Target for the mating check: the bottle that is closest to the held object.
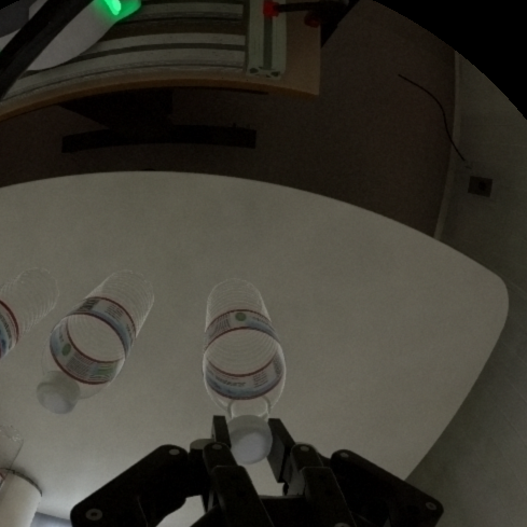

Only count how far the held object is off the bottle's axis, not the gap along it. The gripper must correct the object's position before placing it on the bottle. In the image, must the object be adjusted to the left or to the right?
To the right
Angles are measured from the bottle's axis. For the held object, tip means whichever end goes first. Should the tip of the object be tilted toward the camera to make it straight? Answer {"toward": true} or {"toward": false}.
{"toward": true}
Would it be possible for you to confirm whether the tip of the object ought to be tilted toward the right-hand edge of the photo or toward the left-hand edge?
It ought to be tilted toward the right-hand edge.
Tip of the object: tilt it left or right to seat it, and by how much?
Right by 4°
